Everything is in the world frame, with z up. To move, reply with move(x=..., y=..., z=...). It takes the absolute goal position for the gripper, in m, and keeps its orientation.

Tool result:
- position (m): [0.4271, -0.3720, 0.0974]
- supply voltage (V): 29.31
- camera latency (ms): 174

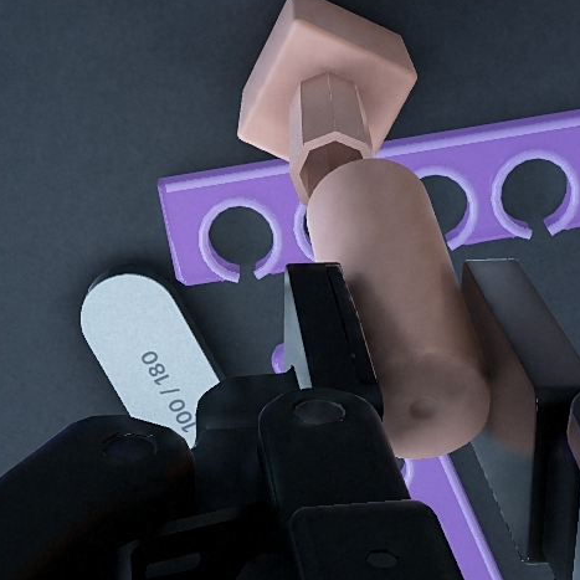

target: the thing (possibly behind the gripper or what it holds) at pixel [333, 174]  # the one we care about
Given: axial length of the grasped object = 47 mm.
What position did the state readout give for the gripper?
[0.4271, -0.3720, 0.0974]
